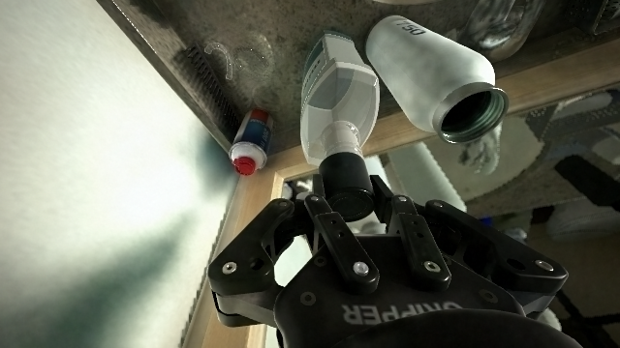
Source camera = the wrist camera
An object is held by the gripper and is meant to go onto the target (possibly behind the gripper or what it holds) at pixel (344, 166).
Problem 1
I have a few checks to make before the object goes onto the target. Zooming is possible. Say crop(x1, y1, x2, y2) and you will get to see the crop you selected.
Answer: crop(290, 120, 390, 220)
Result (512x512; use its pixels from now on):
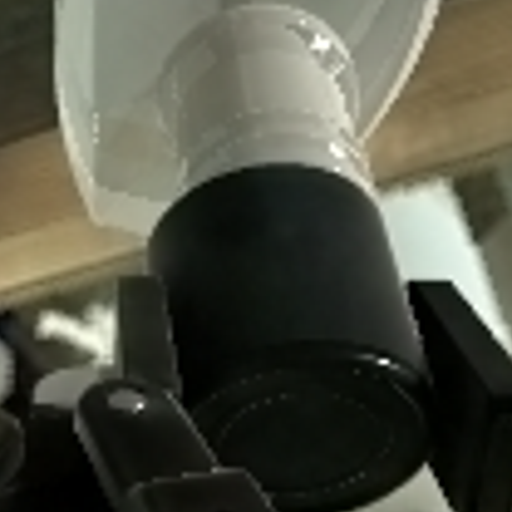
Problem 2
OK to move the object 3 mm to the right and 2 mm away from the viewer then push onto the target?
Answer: Yes. It's already straight, so go ahead.
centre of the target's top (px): (278,237)
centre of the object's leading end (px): (264,256)
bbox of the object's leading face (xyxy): [144, 161, 386, 337]
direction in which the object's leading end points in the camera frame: [-0.01, -0.69, 0.72]
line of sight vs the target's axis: 43°
